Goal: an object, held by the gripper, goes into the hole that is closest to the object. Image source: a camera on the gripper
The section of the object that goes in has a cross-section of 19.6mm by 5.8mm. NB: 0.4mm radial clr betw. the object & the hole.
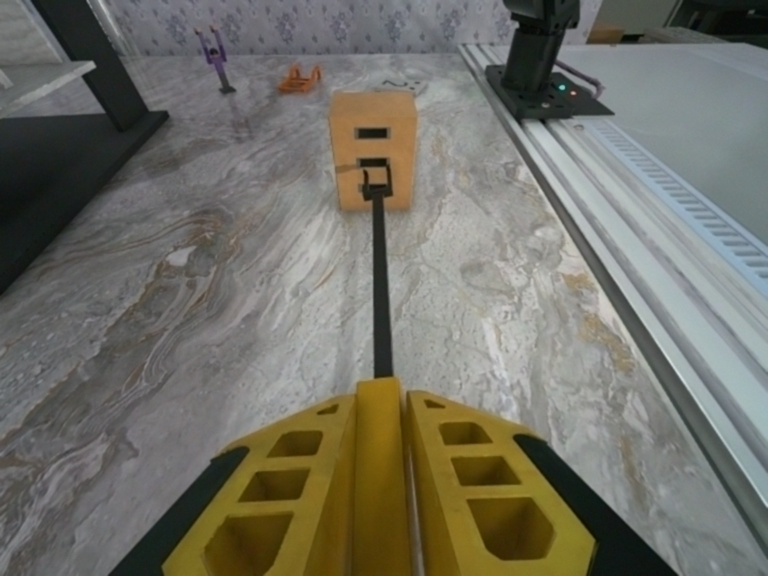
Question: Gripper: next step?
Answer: Roll the object 11 degrees clockwise, as seen from its back end. Move the object 3 mm to the left. Then guide it straight in.
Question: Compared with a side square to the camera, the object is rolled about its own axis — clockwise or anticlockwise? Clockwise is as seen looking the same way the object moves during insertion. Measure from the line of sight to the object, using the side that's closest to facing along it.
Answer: anticlockwise
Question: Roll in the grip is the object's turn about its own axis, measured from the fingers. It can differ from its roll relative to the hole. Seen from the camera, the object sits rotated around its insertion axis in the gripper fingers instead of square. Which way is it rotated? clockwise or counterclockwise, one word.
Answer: counterclockwise
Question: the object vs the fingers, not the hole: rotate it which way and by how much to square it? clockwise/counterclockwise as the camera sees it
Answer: clockwise, 10°
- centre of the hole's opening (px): x=373, y=162
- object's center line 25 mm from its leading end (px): x=377, y=188
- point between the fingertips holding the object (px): x=381, y=398
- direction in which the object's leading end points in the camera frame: [-0.03, -0.75, 0.67]
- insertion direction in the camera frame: [-0.03, -0.77, 0.64]
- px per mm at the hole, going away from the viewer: 1.3
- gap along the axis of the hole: 11 mm
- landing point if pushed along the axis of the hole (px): x=376, y=162
